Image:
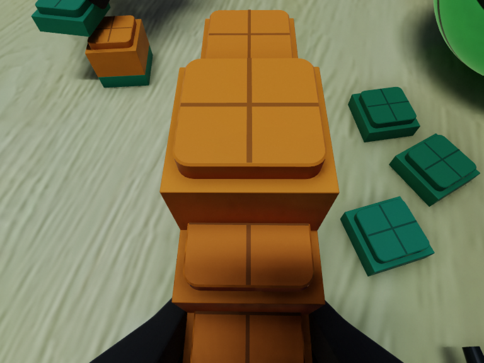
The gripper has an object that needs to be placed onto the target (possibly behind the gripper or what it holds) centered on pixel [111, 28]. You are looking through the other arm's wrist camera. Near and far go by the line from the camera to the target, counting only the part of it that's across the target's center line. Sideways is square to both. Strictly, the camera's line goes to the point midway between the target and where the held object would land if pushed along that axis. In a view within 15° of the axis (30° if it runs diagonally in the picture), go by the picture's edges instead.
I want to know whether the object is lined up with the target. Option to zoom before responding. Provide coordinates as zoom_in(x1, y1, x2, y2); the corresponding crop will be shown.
zoom_in(0, 0, 190, 190)
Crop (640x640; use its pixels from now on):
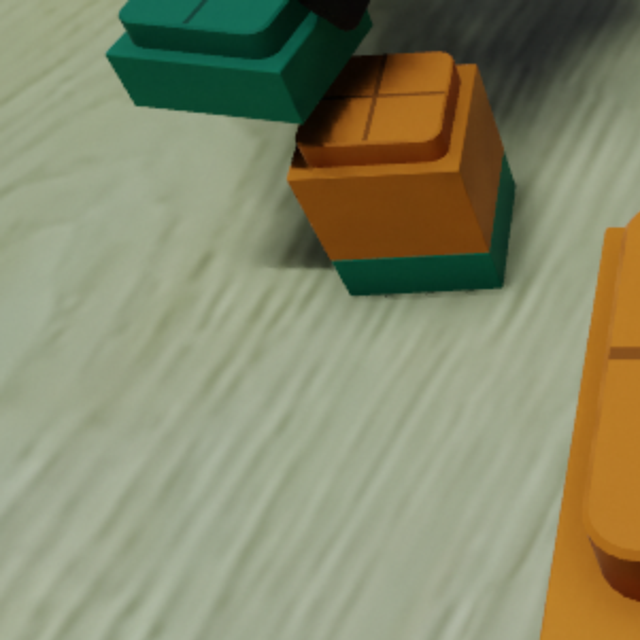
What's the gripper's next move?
Swing the object's top 2° left, pivoting on its lower end. Roll it 13° counterclockwise, as seen from its top. Move the object 16.7 mm right and 11.1 mm towards the camera. Then slide it straight on.
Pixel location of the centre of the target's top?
(375, 95)
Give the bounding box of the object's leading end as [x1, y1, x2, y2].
[134, 9, 373, 125]
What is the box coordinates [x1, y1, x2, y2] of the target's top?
[289, 48, 455, 146]
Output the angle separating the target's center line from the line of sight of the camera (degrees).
59
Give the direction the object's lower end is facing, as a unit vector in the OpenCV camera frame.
[0.00, 0.52, 0.85]
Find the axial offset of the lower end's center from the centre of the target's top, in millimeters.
5.1
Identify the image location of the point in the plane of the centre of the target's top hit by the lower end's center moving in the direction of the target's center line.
(271, 90)
